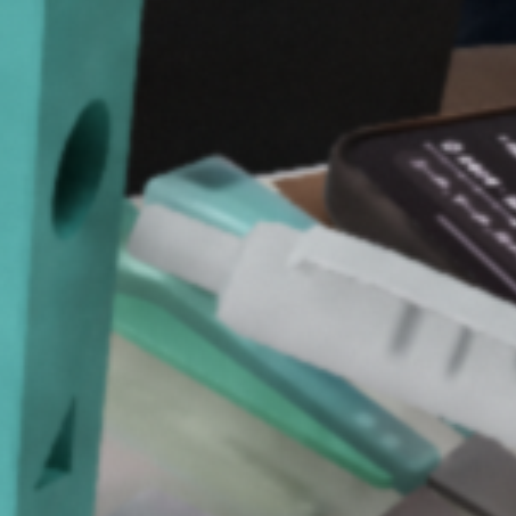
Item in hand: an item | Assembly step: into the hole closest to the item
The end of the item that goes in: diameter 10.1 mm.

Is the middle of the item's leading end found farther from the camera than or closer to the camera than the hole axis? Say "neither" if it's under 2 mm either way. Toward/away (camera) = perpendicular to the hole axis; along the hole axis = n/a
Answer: farther
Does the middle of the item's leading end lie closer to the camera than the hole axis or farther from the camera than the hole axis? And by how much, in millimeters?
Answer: farther, 7.4 mm
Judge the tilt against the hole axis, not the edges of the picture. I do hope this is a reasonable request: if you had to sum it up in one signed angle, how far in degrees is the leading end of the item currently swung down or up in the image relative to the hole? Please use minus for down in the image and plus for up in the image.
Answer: +8°
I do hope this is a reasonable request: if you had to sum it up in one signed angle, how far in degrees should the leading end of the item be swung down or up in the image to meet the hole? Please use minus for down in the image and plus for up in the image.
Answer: -8°
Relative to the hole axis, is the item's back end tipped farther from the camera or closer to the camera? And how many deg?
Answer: farther, 9°
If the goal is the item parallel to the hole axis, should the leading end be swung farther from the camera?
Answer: yes
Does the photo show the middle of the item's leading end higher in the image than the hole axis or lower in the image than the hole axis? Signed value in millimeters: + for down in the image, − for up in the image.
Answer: 3.4
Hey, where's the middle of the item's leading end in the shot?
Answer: (136, 227)
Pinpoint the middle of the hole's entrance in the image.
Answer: (82, 169)
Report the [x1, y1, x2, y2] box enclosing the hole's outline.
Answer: [51, 98, 110, 239]
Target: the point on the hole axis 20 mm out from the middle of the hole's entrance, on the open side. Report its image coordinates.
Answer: (324, 235)
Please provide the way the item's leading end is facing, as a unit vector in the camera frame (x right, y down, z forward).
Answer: [-0.91, -0.39, -0.15]
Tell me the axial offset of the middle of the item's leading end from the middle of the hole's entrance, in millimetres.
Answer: 3.4 mm
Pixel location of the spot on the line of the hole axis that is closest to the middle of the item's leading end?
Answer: (123, 181)
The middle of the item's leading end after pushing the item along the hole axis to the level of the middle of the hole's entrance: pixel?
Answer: (96, 216)
